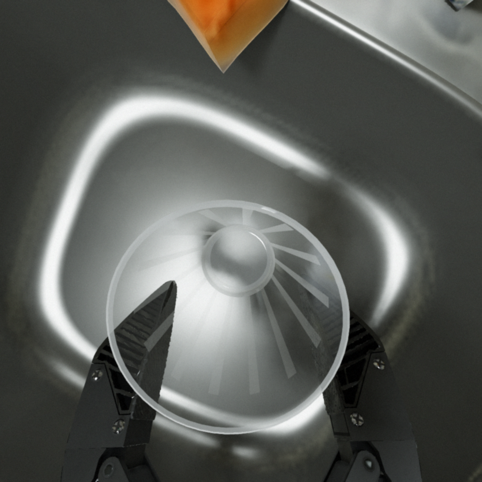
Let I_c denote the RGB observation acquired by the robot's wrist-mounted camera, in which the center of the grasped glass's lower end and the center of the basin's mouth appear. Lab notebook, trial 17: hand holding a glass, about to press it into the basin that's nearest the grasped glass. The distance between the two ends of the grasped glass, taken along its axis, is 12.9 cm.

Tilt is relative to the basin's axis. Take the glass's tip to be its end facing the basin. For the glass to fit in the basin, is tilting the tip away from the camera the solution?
No
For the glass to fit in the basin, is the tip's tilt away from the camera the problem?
Yes
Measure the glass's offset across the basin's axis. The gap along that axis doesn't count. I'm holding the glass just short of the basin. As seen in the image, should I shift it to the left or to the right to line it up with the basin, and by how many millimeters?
To the left, 15.9 mm
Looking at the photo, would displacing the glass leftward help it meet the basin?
Yes
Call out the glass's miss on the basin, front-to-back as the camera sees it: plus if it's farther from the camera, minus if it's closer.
-36.8 mm
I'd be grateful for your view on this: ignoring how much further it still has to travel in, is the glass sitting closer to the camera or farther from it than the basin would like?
closer
